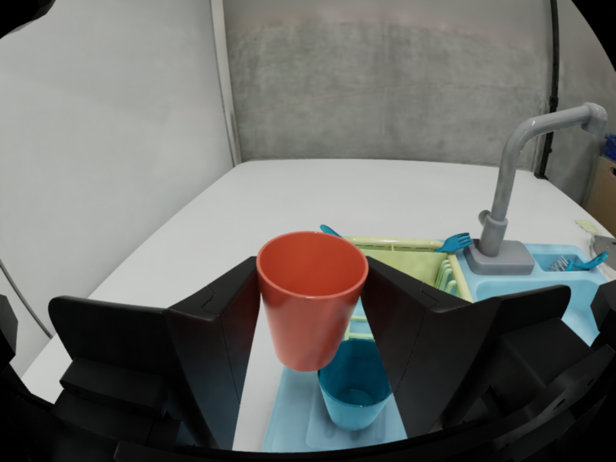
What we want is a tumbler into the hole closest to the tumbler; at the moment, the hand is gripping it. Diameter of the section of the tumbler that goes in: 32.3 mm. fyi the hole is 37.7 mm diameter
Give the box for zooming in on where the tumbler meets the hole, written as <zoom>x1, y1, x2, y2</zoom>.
<zoom>190, 172, 480, 462</zoom>
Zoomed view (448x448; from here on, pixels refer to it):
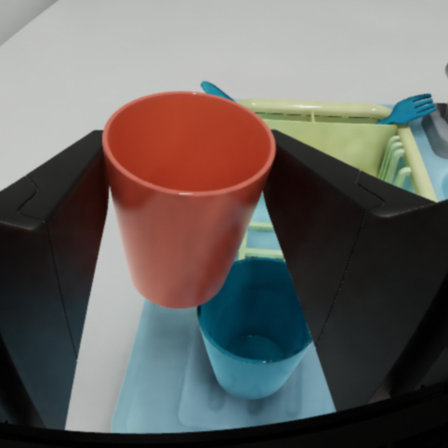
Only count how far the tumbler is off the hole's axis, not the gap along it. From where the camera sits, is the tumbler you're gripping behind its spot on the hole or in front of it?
Behind
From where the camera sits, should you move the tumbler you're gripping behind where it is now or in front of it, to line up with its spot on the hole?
In front
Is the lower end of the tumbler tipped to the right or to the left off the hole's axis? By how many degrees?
Left, 8°
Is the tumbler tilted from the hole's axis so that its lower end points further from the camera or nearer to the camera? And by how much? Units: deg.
Nearer, 1°
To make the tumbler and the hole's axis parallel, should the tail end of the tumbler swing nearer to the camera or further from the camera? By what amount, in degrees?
Nearer, 1°
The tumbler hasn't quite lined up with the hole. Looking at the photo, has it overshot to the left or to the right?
It has overshot to the left.
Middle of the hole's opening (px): x=261, y=306
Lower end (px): x=177, y=269
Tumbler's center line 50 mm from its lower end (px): x=188, y=144
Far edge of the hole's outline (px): x=256, y=259
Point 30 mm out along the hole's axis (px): x=267, y=250
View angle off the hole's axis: 30°
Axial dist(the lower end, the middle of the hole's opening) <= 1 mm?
No
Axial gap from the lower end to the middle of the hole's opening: 10.1 mm
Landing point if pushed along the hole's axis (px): x=179, y=286
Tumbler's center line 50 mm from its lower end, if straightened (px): x=160, y=146
